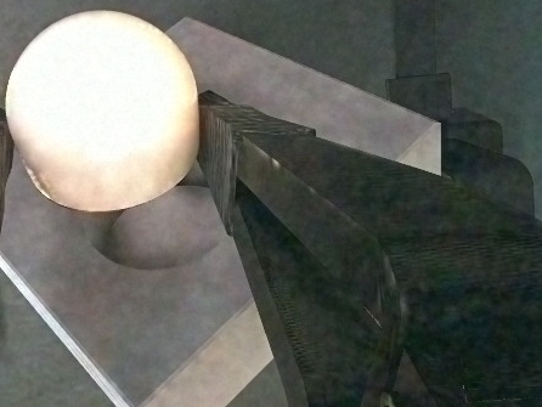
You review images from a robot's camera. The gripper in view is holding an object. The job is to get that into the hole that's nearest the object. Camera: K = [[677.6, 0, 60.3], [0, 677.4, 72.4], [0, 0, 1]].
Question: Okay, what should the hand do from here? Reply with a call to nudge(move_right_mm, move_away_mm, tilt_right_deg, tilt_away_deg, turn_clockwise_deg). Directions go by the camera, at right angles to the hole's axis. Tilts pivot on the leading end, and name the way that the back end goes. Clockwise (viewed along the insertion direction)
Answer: nudge(6.1, 9.2, -7, -3, 0)
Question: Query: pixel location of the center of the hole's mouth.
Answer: (159, 199)
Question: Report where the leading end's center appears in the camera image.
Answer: (112, 151)
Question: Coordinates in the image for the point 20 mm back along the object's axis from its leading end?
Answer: (95, 76)
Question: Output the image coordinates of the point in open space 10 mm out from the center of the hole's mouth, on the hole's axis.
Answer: (149, 172)
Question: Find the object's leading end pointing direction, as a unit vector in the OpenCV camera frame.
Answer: [0.22, 0.81, 0.54]
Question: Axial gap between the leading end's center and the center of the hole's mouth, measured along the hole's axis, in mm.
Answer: 29.4 mm
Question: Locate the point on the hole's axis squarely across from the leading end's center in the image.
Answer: (128, 115)
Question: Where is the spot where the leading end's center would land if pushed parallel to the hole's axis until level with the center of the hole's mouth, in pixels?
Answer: (147, 235)
